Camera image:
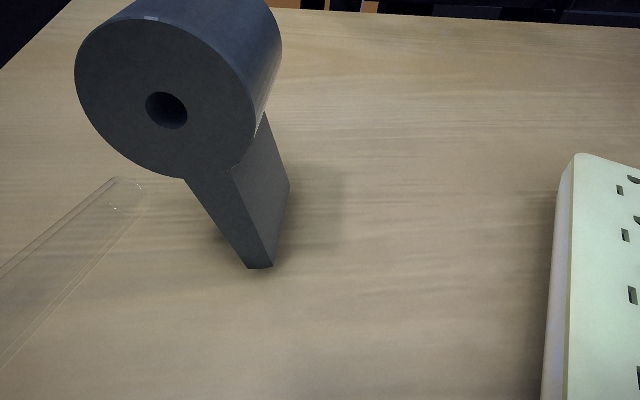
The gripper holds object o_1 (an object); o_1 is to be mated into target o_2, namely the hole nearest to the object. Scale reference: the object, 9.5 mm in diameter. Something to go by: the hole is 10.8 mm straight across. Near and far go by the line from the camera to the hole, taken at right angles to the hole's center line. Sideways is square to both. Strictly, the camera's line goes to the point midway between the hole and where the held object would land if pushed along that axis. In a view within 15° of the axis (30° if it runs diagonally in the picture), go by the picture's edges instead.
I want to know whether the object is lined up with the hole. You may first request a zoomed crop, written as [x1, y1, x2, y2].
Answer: [0, 0, 350, 350]
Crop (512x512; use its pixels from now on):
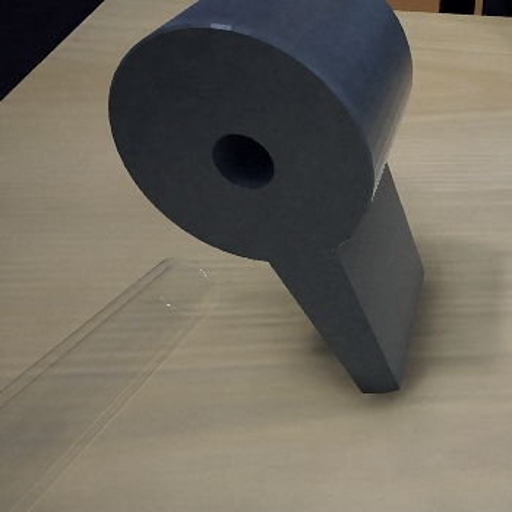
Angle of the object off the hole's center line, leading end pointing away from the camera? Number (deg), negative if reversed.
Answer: 11
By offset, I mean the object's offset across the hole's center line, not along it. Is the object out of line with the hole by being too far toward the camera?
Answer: No
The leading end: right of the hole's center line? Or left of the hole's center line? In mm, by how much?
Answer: 3.6 mm right
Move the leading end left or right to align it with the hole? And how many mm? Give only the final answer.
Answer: 3.6 mm left
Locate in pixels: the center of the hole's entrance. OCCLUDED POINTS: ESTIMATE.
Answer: (243, 162)
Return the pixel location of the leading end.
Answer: (187, 286)
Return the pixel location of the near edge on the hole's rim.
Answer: (257, 141)
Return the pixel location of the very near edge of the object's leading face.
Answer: (203, 264)
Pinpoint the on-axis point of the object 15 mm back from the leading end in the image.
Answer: (125, 343)
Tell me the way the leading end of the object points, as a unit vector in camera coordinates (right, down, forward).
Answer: [0.06, -0.47, 0.88]
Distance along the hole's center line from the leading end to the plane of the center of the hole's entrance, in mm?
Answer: 28.4 mm
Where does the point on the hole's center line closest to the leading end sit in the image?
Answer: (168, 264)
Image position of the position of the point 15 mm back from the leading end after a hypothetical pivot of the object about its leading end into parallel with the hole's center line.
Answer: (133, 365)
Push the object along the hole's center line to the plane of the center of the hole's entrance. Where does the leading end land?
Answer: (256, 181)
